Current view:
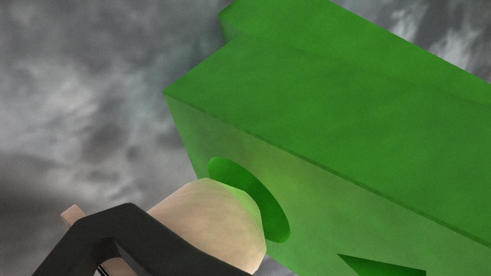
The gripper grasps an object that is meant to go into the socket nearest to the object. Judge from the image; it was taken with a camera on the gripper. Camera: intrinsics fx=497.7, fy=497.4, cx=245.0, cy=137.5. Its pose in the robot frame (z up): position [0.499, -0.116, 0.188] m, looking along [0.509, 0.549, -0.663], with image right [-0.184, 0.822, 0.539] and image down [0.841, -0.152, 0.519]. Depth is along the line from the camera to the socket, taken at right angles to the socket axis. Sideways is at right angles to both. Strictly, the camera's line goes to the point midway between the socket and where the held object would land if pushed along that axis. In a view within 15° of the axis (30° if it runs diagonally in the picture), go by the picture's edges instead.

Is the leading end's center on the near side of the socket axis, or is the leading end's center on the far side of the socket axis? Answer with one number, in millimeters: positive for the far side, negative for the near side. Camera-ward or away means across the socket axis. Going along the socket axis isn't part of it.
-4

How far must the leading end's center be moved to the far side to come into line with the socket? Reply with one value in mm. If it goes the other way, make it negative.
+4

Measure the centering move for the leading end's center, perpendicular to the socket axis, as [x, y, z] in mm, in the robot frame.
[2.8, 0.5, -2.7]

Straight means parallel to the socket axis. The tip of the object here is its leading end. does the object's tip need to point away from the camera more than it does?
yes

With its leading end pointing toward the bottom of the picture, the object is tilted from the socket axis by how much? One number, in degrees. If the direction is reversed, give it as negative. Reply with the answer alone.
+4

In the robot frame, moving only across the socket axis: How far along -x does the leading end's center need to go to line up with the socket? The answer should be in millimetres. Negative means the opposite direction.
-3

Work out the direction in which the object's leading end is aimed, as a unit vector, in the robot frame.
[-0.40, 0.90, -0.16]

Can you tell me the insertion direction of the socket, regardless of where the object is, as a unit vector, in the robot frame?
[-0.39, 0.89, -0.24]

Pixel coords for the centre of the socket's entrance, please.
[247, 200]

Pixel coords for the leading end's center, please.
[249, 202]

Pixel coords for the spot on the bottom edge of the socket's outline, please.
[285, 241]

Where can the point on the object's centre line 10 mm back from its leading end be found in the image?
[222, 224]

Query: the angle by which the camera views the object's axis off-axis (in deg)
71

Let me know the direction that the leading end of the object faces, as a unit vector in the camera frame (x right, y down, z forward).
[0.73, -0.56, 0.40]

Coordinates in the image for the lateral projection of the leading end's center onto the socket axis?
[243, 204]

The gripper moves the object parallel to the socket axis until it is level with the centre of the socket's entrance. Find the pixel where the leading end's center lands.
[252, 199]
